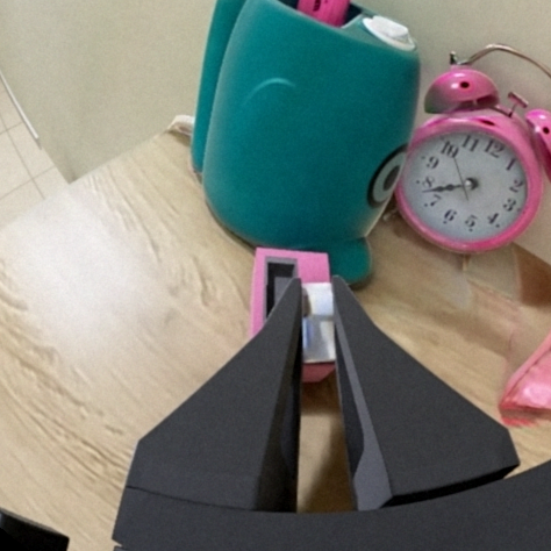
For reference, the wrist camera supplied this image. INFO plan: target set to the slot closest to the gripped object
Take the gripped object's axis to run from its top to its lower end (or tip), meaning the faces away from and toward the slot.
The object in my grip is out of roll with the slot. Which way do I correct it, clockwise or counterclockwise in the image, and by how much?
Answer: Clockwise, by 2.0°.

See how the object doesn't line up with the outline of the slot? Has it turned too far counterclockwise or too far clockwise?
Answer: counterclockwise

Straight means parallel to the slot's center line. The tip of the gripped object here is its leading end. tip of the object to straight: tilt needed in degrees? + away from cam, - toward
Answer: -11.5°

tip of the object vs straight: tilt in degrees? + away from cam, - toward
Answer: +11.5°

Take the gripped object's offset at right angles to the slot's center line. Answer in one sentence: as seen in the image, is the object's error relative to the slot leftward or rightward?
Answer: Its error is rightward.

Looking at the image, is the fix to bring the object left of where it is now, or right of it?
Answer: The fix is to bring it left.

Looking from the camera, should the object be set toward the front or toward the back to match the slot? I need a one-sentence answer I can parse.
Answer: It should be set toward the back.

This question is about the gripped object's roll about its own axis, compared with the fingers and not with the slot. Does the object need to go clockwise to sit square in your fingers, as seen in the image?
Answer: Yes

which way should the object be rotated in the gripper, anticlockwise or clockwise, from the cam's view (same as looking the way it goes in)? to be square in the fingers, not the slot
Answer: clockwise

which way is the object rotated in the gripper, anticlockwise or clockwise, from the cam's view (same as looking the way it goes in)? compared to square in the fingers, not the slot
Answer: anticlockwise
